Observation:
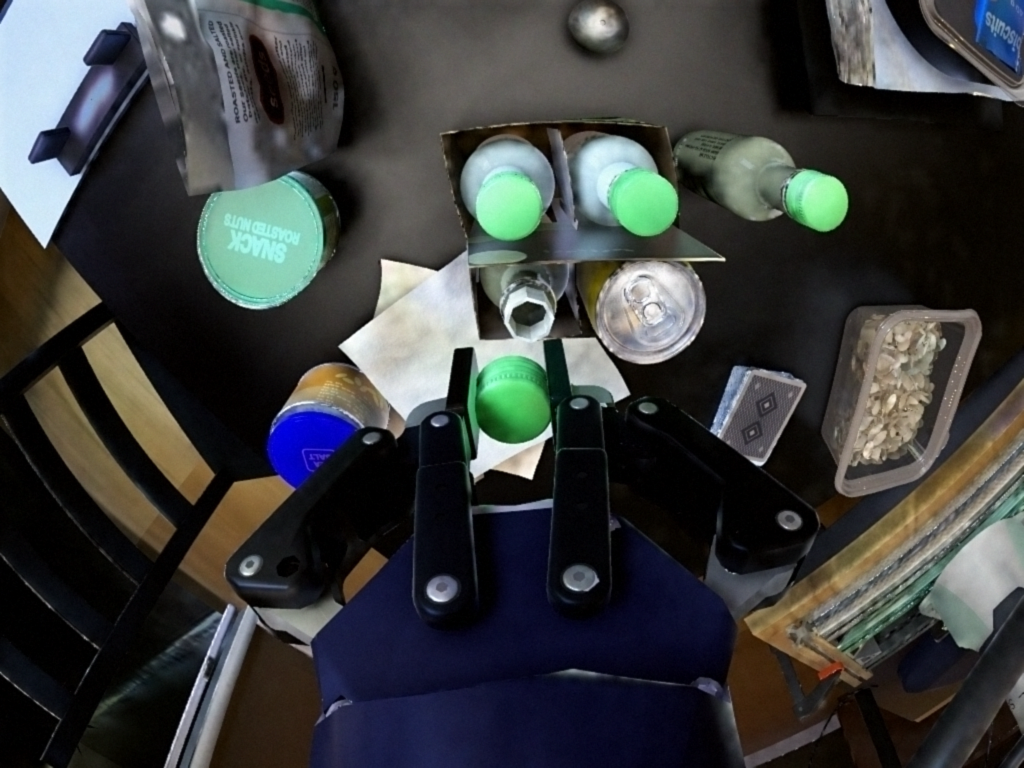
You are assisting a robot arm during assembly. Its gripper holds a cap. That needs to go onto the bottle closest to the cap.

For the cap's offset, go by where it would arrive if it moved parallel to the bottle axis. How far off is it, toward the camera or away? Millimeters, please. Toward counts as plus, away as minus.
-6 mm
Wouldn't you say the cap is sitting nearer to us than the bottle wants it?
No
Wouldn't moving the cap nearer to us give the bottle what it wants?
Yes
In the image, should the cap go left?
No
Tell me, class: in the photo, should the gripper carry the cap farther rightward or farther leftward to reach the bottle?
It should carry it farther rightward.
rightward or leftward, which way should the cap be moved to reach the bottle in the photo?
rightward
